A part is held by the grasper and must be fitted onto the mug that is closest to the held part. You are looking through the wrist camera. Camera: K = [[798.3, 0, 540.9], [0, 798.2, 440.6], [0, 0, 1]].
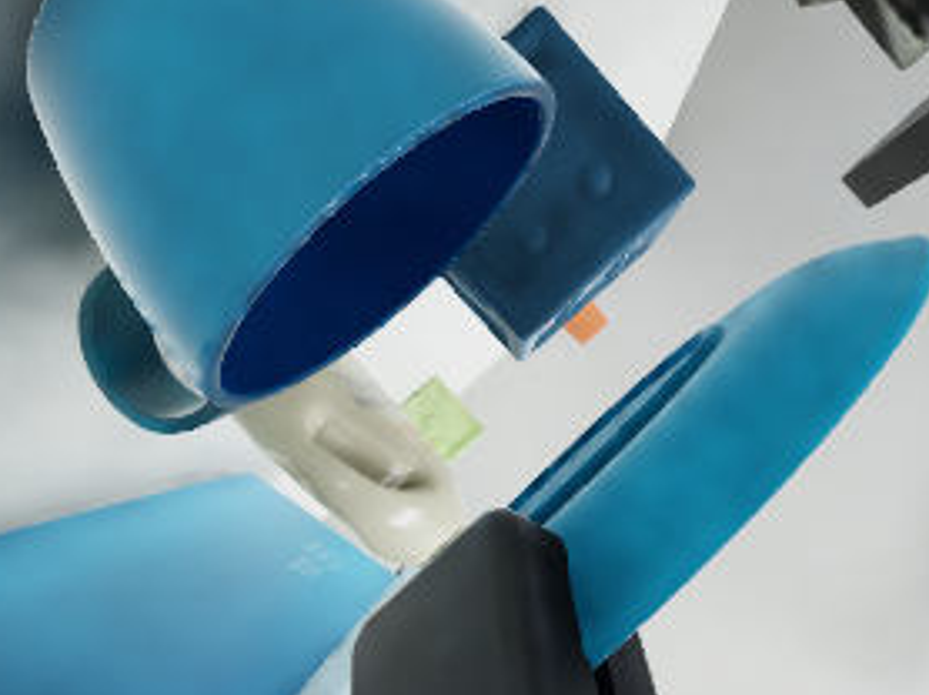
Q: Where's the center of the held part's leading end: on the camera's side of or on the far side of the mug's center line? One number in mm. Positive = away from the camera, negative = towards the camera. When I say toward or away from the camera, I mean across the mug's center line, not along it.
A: 0
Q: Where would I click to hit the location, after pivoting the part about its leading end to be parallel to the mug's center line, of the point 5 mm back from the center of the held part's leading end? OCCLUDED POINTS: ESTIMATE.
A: [590, 489]
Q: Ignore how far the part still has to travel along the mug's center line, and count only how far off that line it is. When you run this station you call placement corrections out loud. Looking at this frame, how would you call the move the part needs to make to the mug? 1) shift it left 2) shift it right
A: 2
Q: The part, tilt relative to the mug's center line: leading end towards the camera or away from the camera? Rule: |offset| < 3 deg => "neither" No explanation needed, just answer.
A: neither
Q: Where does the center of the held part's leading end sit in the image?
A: [565, 461]
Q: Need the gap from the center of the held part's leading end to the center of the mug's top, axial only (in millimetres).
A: 35
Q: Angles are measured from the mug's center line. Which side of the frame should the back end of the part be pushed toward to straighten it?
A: Left
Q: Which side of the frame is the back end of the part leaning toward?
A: Right
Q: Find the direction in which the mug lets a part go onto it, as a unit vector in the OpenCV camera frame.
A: [-0.67, -0.74, -0.03]
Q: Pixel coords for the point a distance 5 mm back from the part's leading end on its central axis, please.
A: [591, 488]
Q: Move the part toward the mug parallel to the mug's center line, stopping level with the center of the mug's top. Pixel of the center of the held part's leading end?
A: [386, 264]
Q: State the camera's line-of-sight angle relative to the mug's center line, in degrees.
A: 75
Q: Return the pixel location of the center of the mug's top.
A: [393, 259]
